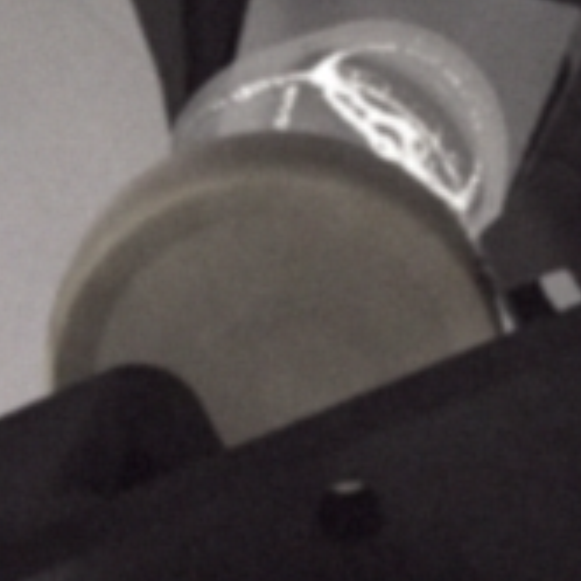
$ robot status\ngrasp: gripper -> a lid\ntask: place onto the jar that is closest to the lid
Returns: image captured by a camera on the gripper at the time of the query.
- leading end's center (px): [278, 350]
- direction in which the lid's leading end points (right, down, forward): [-0.03, -0.35, 0.93]
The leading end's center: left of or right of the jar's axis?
right
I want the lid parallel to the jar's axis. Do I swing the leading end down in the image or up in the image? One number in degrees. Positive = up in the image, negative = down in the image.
+2
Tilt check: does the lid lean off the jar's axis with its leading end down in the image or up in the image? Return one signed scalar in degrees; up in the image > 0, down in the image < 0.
-2
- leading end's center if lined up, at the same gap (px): [253, 300]
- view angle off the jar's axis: 24 degrees
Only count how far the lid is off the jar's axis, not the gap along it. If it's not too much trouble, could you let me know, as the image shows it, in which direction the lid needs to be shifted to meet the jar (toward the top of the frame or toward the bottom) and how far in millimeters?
Toward the top of the frame, 10 mm
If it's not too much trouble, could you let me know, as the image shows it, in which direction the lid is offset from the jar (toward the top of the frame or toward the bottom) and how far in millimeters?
Toward the bottom of the frame, 10 mm
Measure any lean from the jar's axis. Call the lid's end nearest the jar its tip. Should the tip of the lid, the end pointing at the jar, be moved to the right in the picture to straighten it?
Yes
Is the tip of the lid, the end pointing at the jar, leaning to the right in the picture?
No
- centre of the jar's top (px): [295, 249]
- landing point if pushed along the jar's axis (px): [316, 293]
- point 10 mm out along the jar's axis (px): [283, 264]
